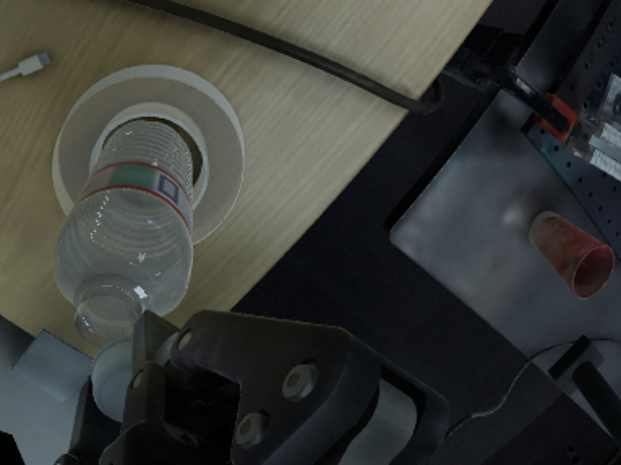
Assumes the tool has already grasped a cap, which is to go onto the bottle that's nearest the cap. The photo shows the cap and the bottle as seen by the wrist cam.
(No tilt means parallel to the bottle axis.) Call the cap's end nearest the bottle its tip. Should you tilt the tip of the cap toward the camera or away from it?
toward

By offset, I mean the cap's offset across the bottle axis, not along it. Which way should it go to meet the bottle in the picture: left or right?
Left

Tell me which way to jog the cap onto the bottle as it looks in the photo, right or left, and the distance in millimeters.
Left, 12.8 millimeters

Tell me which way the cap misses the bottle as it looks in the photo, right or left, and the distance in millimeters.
Right, 12.8 millimeters

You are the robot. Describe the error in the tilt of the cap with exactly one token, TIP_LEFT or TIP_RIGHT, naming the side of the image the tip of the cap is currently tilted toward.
TIP_LEFT

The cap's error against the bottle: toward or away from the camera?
Toward

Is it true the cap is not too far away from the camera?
Yes
